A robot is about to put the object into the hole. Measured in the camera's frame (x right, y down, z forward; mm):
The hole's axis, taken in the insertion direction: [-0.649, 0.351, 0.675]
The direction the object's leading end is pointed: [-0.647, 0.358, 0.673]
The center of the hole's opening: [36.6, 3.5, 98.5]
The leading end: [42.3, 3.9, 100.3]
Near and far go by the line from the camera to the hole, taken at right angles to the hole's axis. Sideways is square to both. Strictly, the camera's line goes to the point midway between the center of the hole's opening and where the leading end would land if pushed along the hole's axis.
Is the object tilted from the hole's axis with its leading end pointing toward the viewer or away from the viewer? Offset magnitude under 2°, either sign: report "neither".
neither

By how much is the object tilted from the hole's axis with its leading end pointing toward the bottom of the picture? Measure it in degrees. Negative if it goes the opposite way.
0

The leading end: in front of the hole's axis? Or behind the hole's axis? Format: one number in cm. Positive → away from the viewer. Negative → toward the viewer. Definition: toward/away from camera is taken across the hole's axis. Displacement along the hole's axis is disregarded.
+0.5

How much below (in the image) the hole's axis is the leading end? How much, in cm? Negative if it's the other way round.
+0.2
